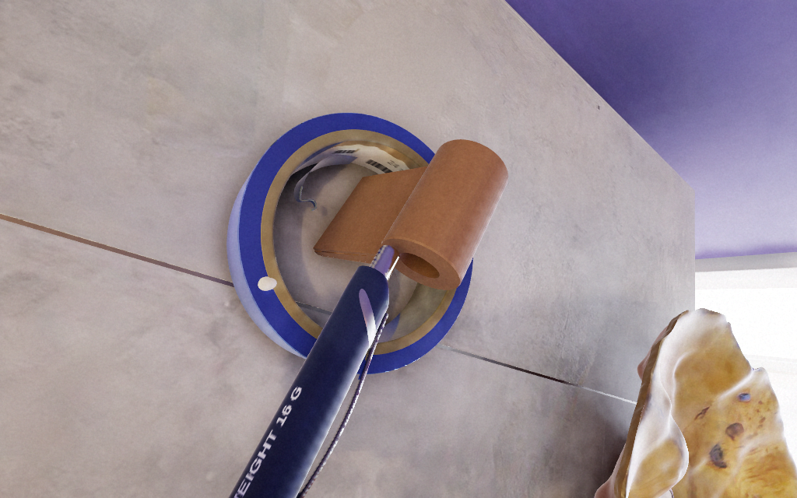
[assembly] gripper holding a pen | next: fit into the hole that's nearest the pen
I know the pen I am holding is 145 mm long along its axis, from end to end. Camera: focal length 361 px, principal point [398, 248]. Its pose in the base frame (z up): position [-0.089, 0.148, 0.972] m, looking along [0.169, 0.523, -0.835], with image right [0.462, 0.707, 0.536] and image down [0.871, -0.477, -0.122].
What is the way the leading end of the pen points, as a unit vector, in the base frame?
[-0.40, 0.91, -0.13]
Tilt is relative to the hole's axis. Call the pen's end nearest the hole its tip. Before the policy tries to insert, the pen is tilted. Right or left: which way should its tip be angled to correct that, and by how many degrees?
Right, 3 degrees
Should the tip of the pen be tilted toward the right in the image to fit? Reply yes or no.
yes
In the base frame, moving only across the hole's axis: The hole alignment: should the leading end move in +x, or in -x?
+x
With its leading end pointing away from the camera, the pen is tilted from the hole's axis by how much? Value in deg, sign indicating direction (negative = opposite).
7
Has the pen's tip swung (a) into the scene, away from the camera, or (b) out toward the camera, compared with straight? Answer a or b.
a
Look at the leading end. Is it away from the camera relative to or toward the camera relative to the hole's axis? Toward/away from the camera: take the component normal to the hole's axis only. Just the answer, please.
Toward
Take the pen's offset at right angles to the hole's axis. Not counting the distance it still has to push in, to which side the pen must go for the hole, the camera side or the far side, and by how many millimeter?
To the far side, 4.9 mm.
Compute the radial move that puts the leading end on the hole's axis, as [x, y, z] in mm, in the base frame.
[9.6, 4.3, -0.4]
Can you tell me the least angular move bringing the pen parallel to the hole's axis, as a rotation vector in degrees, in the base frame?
[7, 3, 1]
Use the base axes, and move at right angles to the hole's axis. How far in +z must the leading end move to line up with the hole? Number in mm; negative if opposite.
-0.4
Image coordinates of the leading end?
[391, 249]
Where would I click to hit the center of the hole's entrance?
[419, 265]
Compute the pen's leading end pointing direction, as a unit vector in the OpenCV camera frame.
[0.39, -0.76, 0.52]
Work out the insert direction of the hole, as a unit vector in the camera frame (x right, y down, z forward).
[0.46, -0.79, 0.41]
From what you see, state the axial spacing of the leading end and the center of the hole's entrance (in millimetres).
2.0
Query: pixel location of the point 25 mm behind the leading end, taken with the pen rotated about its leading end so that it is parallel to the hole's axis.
[345, 327]
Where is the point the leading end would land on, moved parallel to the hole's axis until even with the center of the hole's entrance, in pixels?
[394, 244]
